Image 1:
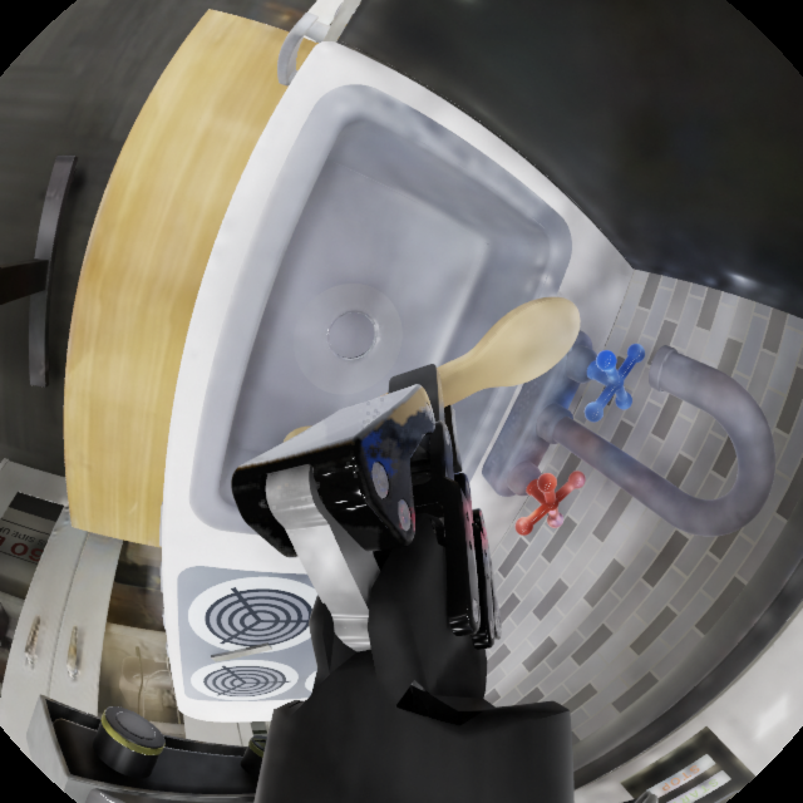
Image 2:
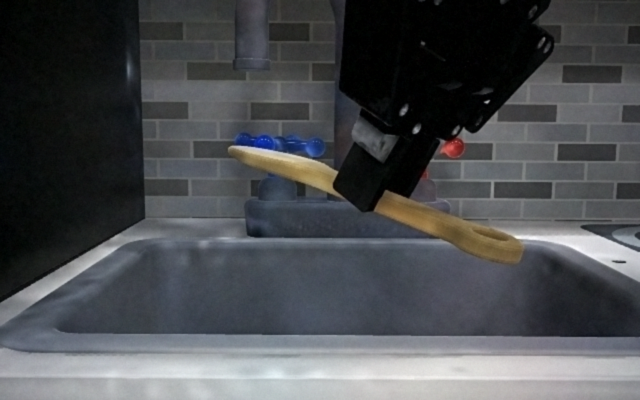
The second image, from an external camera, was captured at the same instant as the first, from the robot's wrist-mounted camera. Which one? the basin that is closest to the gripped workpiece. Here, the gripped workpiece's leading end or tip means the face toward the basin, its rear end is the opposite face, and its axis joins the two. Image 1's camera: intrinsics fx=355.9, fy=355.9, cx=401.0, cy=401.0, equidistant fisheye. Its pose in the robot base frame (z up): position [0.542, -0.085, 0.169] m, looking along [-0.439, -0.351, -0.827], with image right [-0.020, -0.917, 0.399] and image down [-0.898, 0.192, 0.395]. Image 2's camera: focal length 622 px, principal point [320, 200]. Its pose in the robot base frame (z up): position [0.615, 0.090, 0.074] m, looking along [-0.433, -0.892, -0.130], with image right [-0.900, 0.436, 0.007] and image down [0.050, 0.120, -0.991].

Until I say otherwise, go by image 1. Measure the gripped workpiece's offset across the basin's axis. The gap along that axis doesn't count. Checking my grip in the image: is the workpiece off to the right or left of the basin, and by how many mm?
Right, 2.3 mm

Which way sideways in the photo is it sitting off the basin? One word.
right

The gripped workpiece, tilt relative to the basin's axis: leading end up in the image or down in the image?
up

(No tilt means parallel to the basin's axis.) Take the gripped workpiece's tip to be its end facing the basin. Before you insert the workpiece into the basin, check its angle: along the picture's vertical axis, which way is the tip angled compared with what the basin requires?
Up

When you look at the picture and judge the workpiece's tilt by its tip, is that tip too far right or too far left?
The tip is too far right.

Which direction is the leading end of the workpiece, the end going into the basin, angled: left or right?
right
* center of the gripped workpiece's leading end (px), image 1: [434, 384]
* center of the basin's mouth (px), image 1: [398, 362]
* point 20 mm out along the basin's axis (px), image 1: [415, 374]
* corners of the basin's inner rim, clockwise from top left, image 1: [349, 102], [563, 241], [430, 529], [212, 511]
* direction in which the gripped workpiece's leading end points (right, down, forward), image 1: [-0.23, -0.57, 0.79]
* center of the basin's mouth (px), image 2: [355, 276]
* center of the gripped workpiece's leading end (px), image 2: [353, 199]
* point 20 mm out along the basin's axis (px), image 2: [356, 233]
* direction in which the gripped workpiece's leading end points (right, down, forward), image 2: [-0.24, 0.95, 0.21]
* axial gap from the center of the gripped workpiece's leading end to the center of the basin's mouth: 35.6 mm
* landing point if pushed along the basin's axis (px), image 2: [352, 275]
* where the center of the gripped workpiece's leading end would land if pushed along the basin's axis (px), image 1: [402, 361]

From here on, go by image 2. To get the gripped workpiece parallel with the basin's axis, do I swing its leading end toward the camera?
yes

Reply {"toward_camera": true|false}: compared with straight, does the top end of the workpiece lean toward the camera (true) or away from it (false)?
{"toward_camera": true}

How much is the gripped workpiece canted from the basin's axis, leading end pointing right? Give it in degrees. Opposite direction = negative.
-14

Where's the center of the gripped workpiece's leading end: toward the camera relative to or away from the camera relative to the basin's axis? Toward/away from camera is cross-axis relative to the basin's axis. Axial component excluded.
away

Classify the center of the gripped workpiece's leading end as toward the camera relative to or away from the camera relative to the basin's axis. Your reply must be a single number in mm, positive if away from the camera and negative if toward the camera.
1.9
